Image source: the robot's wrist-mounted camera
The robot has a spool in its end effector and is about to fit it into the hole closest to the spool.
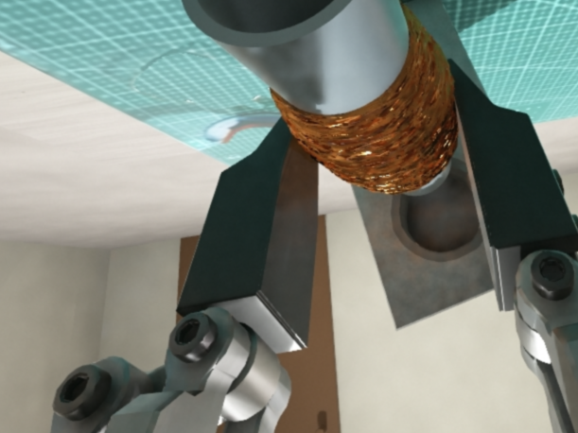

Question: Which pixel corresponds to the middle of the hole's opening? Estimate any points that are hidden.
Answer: [441, 207]
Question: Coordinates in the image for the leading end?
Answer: [416, 159]
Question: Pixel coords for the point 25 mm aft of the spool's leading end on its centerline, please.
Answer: [403, 140]
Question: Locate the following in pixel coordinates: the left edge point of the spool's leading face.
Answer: [381, 161]
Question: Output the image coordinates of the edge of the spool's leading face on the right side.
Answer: [451, 158]
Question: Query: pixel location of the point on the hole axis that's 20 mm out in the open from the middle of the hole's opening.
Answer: [438, 198]
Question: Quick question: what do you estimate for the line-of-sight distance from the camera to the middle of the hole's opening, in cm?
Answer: 15.6 cm
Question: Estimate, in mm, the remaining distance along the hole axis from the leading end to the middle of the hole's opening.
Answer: Hard to tell when looking along the axis: probably 1 to 17 mm. A side view would settle it.
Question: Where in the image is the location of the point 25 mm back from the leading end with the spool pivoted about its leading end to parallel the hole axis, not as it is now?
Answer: [408, 140]
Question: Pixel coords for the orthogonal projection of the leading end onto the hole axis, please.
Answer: [440, 204]
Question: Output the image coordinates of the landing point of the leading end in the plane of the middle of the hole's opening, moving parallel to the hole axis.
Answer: [417, 163]
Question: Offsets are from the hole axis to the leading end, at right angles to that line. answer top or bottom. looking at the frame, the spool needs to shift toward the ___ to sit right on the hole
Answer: bottom
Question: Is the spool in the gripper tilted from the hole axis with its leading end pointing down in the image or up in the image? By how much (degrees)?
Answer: 0°
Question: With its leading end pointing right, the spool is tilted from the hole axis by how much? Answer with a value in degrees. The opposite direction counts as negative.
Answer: +4
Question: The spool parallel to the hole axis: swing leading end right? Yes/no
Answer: No
